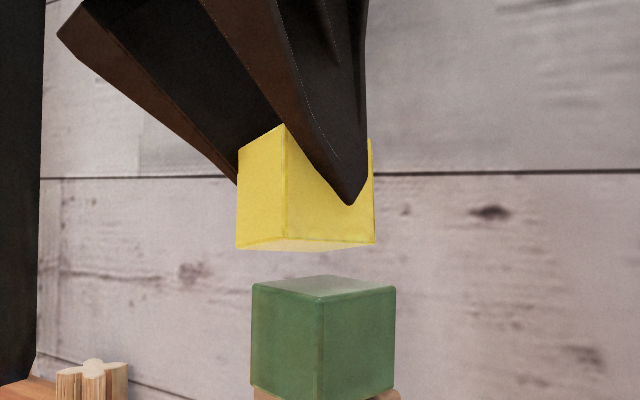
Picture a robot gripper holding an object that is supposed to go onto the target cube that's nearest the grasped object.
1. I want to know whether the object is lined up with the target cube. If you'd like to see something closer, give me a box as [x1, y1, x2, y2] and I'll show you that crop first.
[150, 50, 480, 380]
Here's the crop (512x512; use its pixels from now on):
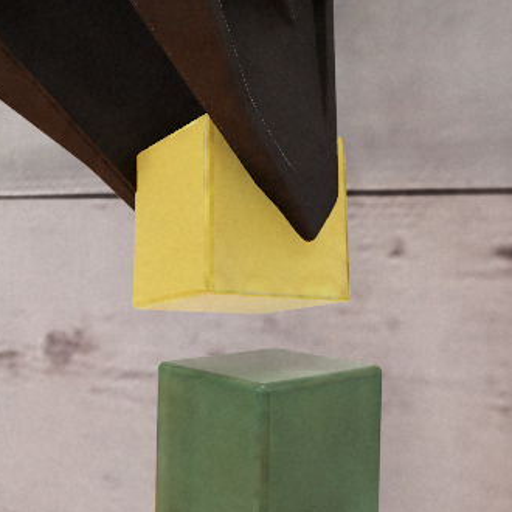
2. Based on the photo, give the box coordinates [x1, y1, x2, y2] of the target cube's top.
[154, 345, 386, 386]
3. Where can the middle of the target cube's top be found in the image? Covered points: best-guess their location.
[270, 363]
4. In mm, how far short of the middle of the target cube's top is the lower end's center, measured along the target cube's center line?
10.0 mm
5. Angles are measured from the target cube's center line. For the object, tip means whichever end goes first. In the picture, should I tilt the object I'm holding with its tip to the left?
Yes
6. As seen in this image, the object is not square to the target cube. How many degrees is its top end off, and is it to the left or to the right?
2 degrees, to the left
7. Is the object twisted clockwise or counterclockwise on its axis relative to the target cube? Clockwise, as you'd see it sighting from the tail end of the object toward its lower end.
Clockwise
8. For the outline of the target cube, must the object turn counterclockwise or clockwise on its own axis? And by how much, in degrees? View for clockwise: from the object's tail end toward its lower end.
Counterclockwise, 9°
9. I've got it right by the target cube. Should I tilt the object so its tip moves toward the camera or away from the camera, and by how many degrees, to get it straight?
Tip away from the camera, 11°
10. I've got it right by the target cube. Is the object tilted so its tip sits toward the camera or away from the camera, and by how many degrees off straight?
Tip toward the camera, 11°
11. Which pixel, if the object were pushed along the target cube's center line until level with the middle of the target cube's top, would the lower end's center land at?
[238, 361]
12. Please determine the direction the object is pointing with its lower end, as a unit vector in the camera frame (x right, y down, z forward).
[0.02, 0.98, -0.19]
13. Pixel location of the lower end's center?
[239, 305]
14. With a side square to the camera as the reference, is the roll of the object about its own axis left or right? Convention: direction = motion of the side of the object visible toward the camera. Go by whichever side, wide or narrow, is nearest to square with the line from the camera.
Right
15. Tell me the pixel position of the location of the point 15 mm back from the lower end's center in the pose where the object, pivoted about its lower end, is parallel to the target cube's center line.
[240, 221]
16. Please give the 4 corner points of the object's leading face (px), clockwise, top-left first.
[131, 309], [207, 293], [353, 301], [263, 314]
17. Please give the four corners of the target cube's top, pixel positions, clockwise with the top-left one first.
[154, 360], [275, 345], [386, 365], [262, 386]
